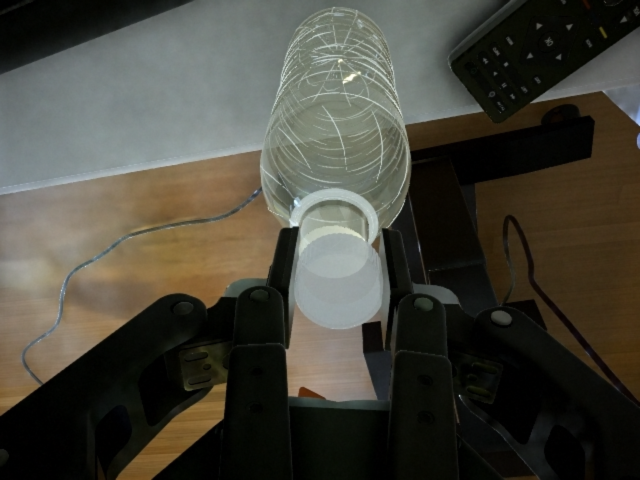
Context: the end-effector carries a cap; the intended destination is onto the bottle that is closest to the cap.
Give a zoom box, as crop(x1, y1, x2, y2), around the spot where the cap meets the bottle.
crop(250, 190, 400, 340)
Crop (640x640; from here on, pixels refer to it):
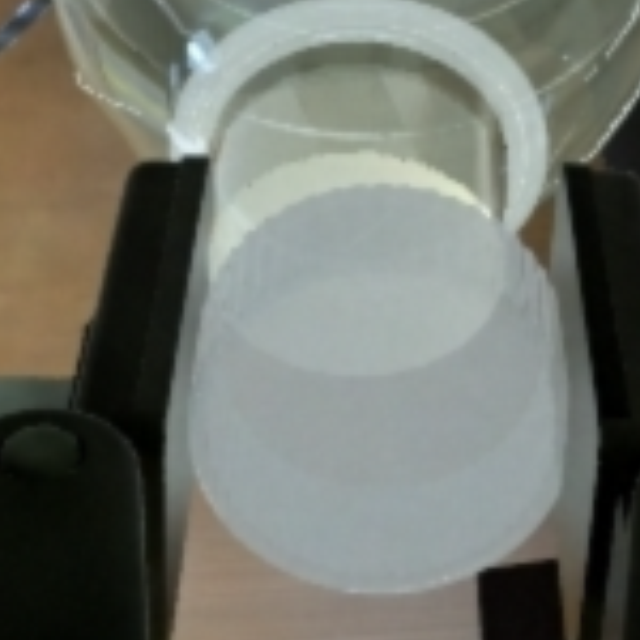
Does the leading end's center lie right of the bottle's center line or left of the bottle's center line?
Right
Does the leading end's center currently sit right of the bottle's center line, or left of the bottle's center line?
Right
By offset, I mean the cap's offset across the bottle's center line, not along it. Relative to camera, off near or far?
Far
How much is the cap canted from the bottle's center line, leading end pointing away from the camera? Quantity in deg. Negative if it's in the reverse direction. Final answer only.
15
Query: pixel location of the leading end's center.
[380, 350]
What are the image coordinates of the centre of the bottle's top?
[355, 269]
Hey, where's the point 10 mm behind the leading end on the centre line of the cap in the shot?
[380, 414]
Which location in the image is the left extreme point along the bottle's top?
[203, 267]
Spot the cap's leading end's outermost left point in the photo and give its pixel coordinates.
[196, 347]
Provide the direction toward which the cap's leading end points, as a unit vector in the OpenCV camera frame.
[0.04, -0.42, 0.91]
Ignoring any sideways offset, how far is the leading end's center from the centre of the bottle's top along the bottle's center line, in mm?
4.8 mm
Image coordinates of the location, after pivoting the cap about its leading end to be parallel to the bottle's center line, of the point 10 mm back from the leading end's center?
[379, 442]
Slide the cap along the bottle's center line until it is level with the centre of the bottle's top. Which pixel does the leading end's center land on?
[381, 309]
